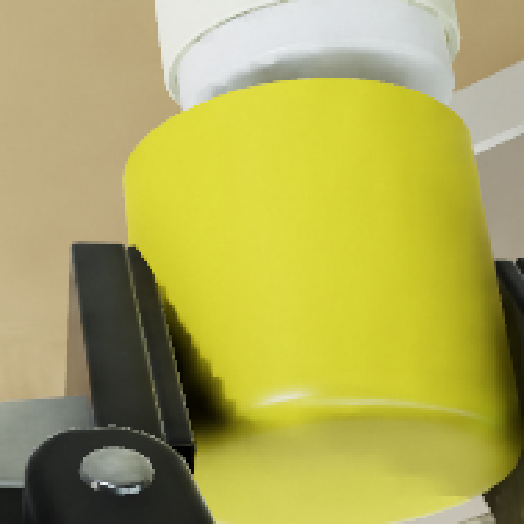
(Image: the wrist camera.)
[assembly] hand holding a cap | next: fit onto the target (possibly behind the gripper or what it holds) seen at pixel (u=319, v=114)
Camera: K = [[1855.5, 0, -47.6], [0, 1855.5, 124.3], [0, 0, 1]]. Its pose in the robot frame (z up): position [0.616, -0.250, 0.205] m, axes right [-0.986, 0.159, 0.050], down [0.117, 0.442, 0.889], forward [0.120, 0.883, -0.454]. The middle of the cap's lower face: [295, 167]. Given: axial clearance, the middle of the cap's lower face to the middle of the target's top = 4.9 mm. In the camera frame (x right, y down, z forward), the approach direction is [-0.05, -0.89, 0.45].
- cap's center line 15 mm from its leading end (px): [315, 318]
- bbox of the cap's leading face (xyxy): [123, 75, 471, 246]
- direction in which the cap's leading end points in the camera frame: [-0.02, -0.86, 0.51]
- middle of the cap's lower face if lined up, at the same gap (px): [326, 162]
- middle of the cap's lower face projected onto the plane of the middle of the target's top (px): [288, 119]

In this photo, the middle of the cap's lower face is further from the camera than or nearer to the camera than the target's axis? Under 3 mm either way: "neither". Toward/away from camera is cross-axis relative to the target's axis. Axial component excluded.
neither

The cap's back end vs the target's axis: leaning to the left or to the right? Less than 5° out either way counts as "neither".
neither

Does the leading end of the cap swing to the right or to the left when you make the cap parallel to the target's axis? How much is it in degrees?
1° left

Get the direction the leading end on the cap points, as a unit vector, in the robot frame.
[-0.02, 0.07, -1.00]

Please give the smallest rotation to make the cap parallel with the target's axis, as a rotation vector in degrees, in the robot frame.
[-4, -1, 0]

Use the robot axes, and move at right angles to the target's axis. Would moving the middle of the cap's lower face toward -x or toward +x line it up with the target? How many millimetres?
2.8 mm -x

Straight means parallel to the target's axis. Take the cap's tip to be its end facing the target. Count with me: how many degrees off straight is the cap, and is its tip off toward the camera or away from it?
4 degrees, away from the camera.

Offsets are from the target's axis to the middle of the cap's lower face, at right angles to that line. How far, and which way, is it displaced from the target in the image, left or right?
2.8 mm left
